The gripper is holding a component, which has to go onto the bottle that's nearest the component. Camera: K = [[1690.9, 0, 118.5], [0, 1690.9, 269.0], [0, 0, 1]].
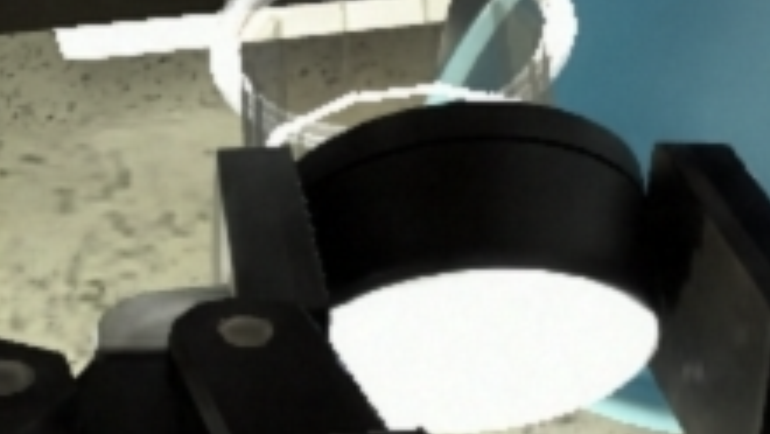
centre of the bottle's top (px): (402, 176)
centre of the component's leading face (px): (450, 204)
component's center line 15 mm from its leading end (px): (466, 331)
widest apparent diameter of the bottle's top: 319 px
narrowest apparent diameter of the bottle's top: 167 px
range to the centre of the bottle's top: 17.9 cm
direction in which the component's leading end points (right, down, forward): [-0.01, -0.86, 0.51]
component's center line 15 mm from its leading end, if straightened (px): (465, 333)
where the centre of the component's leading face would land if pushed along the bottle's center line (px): (447, 180)

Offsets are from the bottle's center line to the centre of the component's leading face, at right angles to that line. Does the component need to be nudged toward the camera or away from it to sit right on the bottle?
Toward it

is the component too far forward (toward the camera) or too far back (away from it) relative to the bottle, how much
too far back, 1.7 mm

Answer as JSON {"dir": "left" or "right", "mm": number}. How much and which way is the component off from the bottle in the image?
{"dir": "right", "mm": 4.6}

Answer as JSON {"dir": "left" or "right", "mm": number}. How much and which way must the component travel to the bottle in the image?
{"dir": "left", "mm": 4.6}

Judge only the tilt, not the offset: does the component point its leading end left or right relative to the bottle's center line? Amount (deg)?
left, 0.6°

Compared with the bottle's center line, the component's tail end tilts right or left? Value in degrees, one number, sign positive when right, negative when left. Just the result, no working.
+0.6
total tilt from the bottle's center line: 1.2°
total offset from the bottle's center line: 4.9 mm
